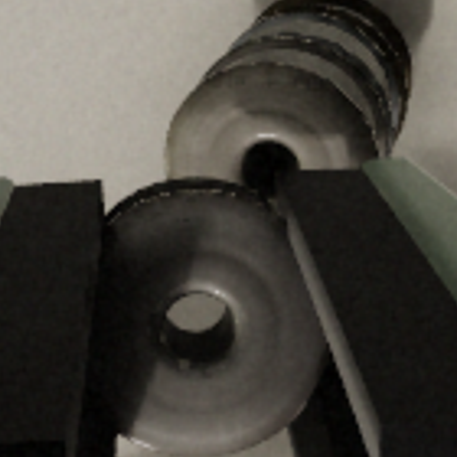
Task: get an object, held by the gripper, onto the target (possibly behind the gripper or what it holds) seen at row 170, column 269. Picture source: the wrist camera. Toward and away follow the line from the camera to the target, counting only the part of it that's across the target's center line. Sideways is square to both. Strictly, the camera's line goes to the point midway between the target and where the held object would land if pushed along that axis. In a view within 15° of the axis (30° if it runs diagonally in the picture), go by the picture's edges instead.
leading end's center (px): [194, 299]
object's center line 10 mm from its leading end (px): [198, 324]
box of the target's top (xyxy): [162, 63, 379, 270]
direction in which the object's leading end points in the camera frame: [0.03, -0.31, 0.95]
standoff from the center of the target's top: 18 mm
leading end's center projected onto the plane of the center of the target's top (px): [235, 219]
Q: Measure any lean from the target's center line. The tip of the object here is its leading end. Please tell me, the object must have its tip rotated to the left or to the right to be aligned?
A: To the right.
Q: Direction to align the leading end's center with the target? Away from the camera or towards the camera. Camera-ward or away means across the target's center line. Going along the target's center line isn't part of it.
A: towards
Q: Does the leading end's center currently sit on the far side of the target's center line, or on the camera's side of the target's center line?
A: far side
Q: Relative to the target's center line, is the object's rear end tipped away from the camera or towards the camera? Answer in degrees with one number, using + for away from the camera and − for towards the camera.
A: -20
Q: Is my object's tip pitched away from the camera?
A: Yes.
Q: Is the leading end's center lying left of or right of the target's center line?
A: left
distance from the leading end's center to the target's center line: 7 mm
